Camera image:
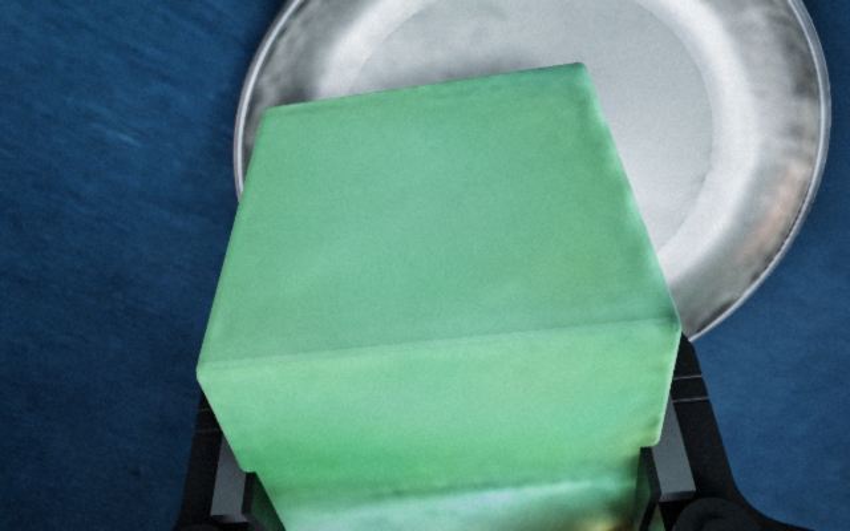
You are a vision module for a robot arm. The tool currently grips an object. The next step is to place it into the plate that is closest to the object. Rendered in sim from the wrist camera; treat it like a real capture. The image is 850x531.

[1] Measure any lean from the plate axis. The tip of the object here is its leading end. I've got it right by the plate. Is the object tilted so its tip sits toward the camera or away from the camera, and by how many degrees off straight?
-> Tip toward the camera, 6°
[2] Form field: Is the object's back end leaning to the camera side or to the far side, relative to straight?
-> The back end leans 6° to the far side.
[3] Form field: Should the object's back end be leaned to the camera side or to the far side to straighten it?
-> The back end should be leaned 6° to the camera side.
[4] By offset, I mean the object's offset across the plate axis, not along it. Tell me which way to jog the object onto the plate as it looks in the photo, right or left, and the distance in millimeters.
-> Right, 21.3 millimeters
